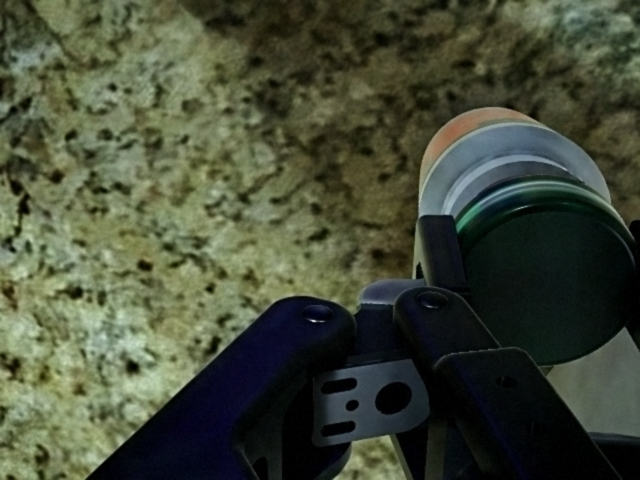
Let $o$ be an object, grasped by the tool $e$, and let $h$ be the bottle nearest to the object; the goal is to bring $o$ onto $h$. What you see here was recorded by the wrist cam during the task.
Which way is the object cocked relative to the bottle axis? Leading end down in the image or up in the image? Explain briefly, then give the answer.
Leading end at (532, 258)
10 mm back along its center line: (540, 281)
If it were straight, that would be at (539, 270)
The difference has a component of 10.9 px down in the image
At about 4.69 px/mm, that's 10.9 / 4.69 = 2.3 mm
Its tail end leans asin(2.3 / 10) = 13° that way, so its leading end points up in the image
Answer: up
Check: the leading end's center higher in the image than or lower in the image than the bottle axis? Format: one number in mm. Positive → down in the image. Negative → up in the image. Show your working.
Leading end at (532, 258), bottle at (523, 238)
Gap along the axis ≈ 17.8 mm
Pushed straight on, it lands at (522, 239)
Its miss has a component of 1.1 px down in the image
Scale that way ≈ 4.06 px/mm
Offset = 1.1 / 4.06 = 0.3 mm
Answer: 0.3
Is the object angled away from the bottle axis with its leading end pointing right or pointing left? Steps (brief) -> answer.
Leading end at (532, 258)
10 mm back along its center line: (540, 281)
If it were straight, that would be at (539, 270)
The difference has a component of 2.7 px right
At about 4.99 px/mm, that's 2.7 / 4.99 = 0.5 mm
Its tail end leans asin(0.5 / 10) = 3° that way, so its leading end points left
Answer: left
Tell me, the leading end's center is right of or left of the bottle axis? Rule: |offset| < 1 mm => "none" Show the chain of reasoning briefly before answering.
Leading end at (532, 258), bottle at (523, 238)
Gap along the axis ≈ 17.8 mm
Pushed straight on, it lands at (522, 239)
Its miss has a component of 1.4 px left
Scale that way ≈ 4.27 px/mm
Offset = 1.4 / 4.27 = 0.3 mm
Answer: none
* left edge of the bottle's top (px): (444, 236)
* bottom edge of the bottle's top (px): (519, 313)
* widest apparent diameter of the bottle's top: 162 px
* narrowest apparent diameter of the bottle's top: 150 px
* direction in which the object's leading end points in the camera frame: [0.07, -0.45, 0.89]
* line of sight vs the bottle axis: 15°
